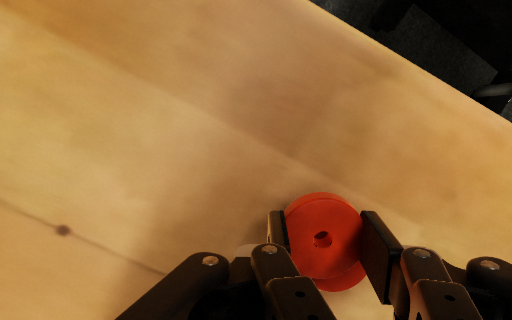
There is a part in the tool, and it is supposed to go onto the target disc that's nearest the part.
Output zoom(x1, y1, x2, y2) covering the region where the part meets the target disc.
zoom(180, 50, 450, 320)
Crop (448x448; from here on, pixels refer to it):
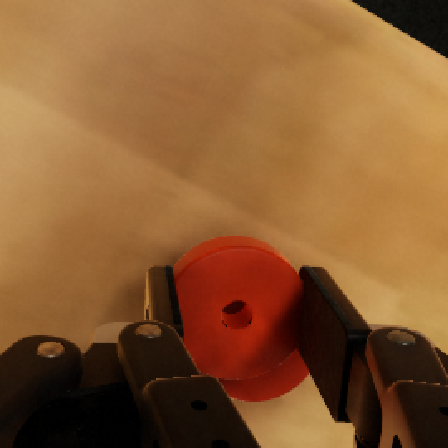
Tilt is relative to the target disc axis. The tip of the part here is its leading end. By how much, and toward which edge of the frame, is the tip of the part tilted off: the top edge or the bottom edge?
7° toward the top edge
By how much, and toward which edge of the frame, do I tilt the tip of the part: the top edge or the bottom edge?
7° toward the bottom edge
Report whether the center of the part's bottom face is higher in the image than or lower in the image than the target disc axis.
higher
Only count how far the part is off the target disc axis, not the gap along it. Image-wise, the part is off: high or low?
High
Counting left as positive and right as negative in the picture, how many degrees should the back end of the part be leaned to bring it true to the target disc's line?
-6°
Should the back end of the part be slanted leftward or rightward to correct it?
It should be slanted rightward.
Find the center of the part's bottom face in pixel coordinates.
(231, 300)
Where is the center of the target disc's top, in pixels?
(259, 339)
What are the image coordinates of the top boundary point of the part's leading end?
(233, 234)
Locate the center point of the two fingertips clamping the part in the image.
(232, 298)
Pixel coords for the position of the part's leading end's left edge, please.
(161, 299)
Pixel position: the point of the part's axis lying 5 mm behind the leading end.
(234, 308)
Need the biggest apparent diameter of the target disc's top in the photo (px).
133 px
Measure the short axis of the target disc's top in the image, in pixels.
124 px
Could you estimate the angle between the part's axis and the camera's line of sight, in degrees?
26°
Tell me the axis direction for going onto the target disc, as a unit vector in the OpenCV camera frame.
[-0.11, -0.12, 0.99]
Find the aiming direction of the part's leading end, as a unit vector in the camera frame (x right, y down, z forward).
[0.00, -0.24, 0.97]
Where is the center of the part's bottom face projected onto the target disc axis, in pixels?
(266, 347)
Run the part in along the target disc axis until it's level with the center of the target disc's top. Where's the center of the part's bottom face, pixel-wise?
(225, 294)
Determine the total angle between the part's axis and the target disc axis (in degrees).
9°
